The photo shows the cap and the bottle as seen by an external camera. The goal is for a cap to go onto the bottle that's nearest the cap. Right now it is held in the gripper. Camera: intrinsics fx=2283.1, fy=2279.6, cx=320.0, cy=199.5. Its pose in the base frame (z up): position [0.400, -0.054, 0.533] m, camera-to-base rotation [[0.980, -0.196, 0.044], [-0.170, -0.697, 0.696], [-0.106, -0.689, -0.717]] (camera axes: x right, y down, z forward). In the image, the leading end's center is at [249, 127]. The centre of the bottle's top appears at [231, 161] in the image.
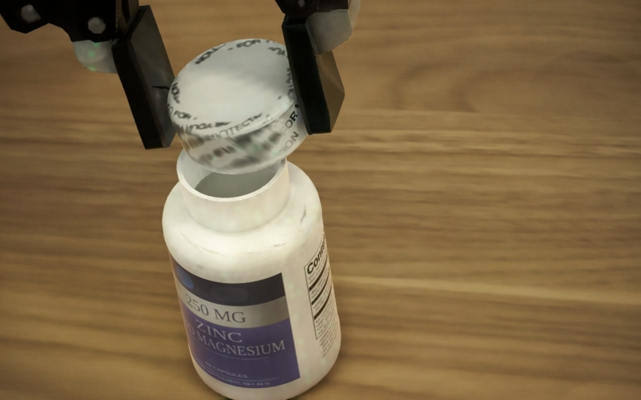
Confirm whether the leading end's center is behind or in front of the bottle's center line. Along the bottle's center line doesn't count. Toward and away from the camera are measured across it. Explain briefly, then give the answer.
Leading end at [249, 127], bottle at [231, 161]
Gap along the axis ≈ 4.0 mm
Pushed straight on, it lands at [251, 137]
Its miss has a component of 19.8 px away from the viewer
Scale that way ≈ 2.46 px/mm
Offset = 19.8 / 2.46 = 8.0 mm
Answer: behind
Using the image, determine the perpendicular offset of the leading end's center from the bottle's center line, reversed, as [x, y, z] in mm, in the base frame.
[-7.1, -7.9, 0.0]
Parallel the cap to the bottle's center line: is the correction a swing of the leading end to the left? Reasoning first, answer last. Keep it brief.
Leading end at [249, 127]
10 mm back along its center line: [240, 102]
If it were straight, that would be at [245, 102]
The difference has a component of 5.3 px to the left
At about 3.57 px/mm, that's 5.3 / 3.57 = 1.5 mm
Its tail end leans asin(1.5 / 10) = 9° that way, so its leading end points to the right
Answer: yes
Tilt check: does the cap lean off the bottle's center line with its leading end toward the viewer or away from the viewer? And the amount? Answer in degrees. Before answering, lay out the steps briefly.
If it were straight, the cap would be seen about 46° from end-on
It's seen about 49° from end-on
Its tail end leans 49 - 46 = 3° away from the viewer, so its leading end points toward the viewer
Answer: toward, 3°
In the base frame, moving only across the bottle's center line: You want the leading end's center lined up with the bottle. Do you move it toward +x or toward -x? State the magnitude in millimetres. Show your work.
Move to the right ≈ -7.0 mm, along [1.00, -0.02, 0.00]
Move away from the viewer ≈ -8.1 mm, along [0.02, 1.00, 0.00]
x: -7.0 × 1.0 + -8.1 × 0.02 = -7.2 mm
Answer: -x, 7.2 mm
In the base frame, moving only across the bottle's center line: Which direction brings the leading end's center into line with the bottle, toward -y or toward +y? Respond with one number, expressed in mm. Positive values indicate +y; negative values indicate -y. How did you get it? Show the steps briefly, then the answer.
Move to the right ≈ -7.0 mm, along [1.00, -0.02, 0.00]
Move away from the viewer ≈ -8.1 mm, along [0.02, 1.00, 0.00]
y: -7.0 × -0.02 + -8.1 × 1.0 = -8.0 mm
Answer: -8.0
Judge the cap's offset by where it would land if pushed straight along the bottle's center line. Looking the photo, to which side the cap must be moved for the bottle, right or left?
Left
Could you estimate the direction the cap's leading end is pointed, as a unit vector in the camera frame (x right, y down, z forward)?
[0.26, 0.69, 0.68]
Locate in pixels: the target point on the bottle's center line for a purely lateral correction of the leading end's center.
[229, 151]
